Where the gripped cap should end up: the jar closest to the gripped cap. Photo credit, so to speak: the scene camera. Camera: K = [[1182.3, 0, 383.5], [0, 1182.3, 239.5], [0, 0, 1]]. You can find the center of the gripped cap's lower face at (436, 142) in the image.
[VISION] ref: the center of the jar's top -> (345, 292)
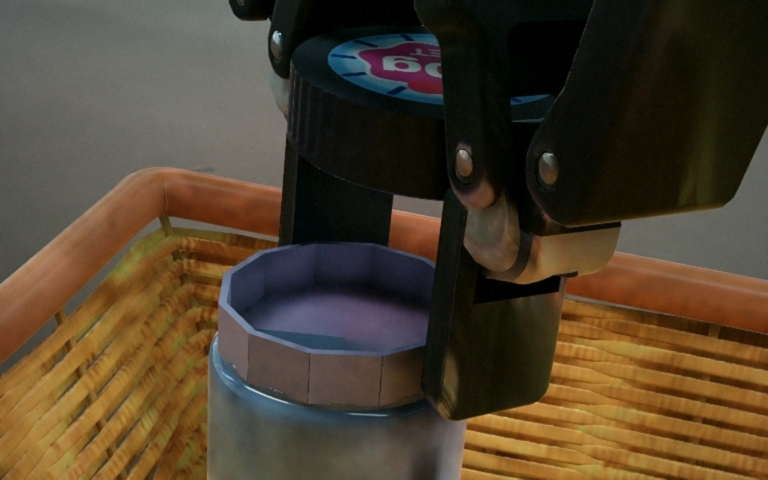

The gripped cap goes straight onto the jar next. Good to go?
No. Shift the gripped cap 13.9 mm left and 4.5 mm to the near side. Then slide it straight on.
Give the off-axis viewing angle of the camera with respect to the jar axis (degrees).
62.9
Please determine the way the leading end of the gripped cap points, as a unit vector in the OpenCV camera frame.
[-0.09, 0.90, 0.43]
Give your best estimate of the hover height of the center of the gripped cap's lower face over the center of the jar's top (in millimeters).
28.2
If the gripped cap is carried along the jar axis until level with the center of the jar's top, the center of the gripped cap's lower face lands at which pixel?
(422, 287)
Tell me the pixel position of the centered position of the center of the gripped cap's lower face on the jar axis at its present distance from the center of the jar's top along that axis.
(354, 144)
